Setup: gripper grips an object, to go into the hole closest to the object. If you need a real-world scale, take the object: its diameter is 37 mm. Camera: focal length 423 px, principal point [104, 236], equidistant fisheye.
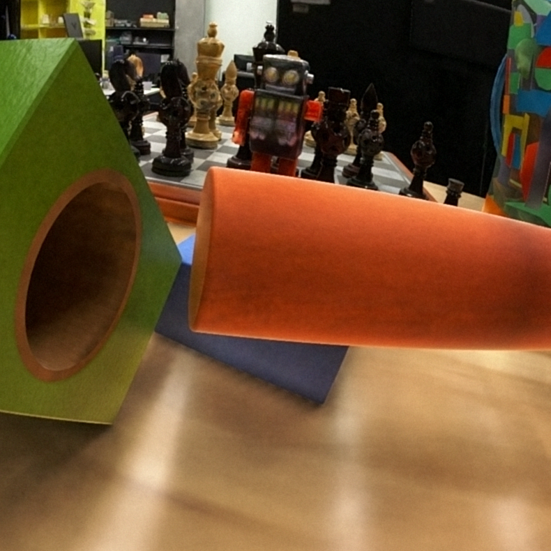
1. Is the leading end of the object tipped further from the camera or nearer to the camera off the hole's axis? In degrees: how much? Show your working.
If it were straight, the object would be seen about 75° from end-on
It's seen about 95° from end-on
Its tail end leans 95 - 75 = 20° further from the camera, so its leading end points nearer to the camera
Answer: 20° nearer
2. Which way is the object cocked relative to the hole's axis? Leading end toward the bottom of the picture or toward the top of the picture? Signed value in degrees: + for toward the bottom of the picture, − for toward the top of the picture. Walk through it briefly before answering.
Leading end at [199, 248]
50 mm back along its center line: [394, 272]
If it were straight, that would be at [416, 308]
The difference has a component of 37.2 px toward the top of the picture
At about 4.44 px/mm, that's 37.2 / 4.44 = 8.4 mm
Its tail end leans asin(8.4 / 50) = 10° that way, so its leading end points toward the bottom of the picture
Answer: 10
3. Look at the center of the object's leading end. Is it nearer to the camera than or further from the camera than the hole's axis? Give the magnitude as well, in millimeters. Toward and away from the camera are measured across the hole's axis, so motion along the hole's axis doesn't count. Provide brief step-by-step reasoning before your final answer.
Leading end at [199, 248], hole at [90, 279]
Gap along the axis ≈ 16.5 mm
Pushed straight in, it lands at [134, 231]
Its miss has a component of 28.7 px further from the camera
Scale that way ≈ 1.97 px/mm
Offset = 28.7 / 1.97 = 14.6 mm
Answer: 14.6 mm further
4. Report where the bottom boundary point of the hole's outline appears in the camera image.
[62, 370]
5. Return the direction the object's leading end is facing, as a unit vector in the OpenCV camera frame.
[-0.98, -0.12, 0.13]
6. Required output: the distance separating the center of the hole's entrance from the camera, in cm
8.7 cm
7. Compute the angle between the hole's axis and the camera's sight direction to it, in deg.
62
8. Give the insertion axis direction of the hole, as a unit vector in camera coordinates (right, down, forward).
[-0.85, -0.24, 0.46]
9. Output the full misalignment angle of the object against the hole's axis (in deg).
22
